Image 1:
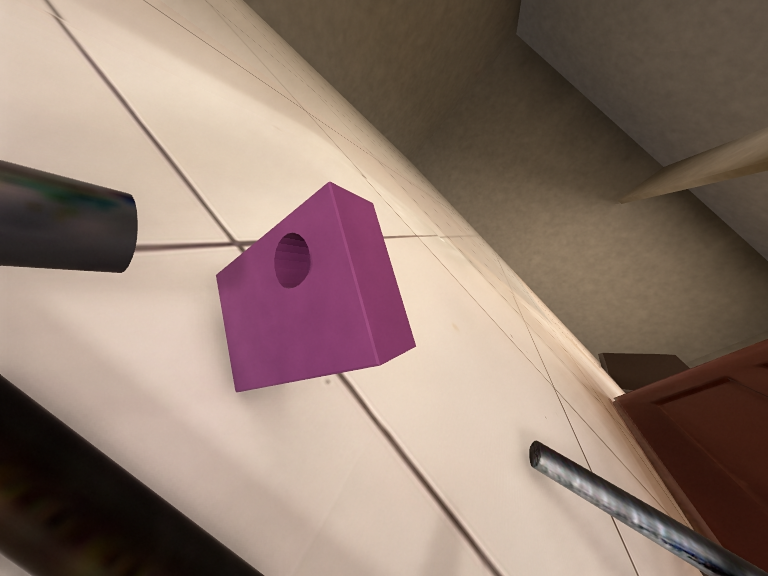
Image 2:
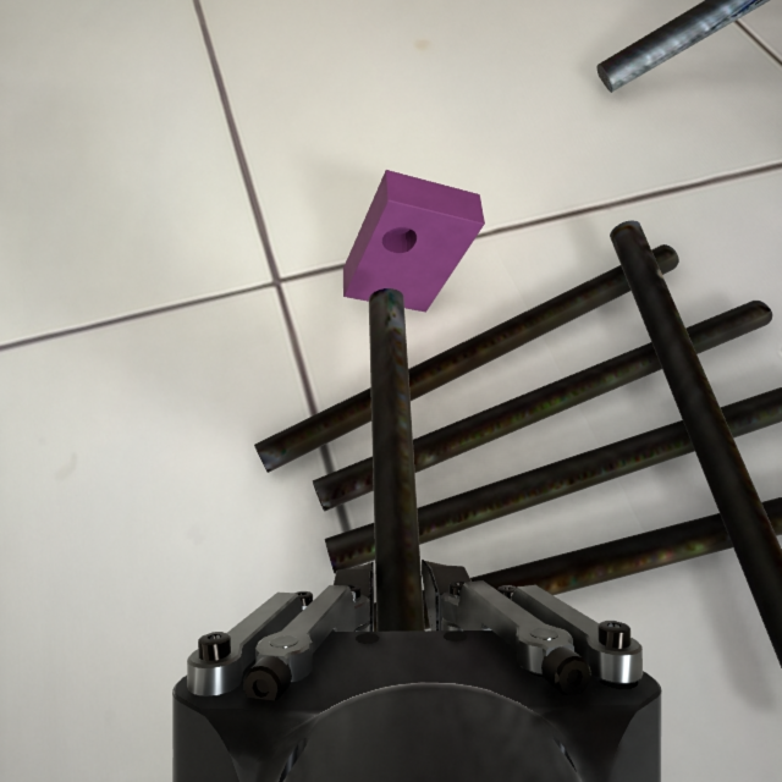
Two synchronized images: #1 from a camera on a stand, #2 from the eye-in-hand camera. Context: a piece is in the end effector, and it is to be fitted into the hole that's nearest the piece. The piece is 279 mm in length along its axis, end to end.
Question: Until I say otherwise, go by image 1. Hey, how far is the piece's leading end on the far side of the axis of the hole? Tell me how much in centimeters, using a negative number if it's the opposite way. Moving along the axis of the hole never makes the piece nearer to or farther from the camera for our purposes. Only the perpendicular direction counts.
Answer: +1.0
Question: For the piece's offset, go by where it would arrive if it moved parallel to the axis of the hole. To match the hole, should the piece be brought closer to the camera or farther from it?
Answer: Closer
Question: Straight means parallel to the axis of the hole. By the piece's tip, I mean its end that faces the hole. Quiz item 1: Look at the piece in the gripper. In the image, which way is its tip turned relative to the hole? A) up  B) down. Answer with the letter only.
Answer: B
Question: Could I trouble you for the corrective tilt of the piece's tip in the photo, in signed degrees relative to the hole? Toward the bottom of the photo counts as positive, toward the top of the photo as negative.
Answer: -2.9°
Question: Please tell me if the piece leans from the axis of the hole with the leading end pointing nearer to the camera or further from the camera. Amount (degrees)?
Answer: 1.7° further
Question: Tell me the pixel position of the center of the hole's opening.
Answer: (291, 261)
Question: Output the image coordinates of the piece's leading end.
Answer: (125, 234)
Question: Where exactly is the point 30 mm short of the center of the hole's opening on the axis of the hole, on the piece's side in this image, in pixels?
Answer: (171, 250)
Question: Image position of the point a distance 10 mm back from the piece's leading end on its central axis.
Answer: (46, 221)
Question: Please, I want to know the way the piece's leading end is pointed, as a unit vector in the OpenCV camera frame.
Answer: [0.51, 0.03, 0.86]
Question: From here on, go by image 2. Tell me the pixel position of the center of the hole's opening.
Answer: (400, 240)
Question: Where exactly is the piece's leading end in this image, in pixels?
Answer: (386, 300)
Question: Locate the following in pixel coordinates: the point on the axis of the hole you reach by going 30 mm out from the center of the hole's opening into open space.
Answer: (403, 284)
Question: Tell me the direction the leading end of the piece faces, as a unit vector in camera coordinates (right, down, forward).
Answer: [-0.04, -0.84, 0.55]
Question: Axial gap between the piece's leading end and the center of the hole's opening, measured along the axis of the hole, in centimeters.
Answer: 3.5 cm
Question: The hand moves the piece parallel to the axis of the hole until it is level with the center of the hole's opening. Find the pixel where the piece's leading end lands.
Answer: (383, 247)
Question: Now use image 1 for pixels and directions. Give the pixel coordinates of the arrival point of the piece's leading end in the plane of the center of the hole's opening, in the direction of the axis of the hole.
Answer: (274, 252)
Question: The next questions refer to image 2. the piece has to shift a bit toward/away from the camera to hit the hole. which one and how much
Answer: toward, 5 mm
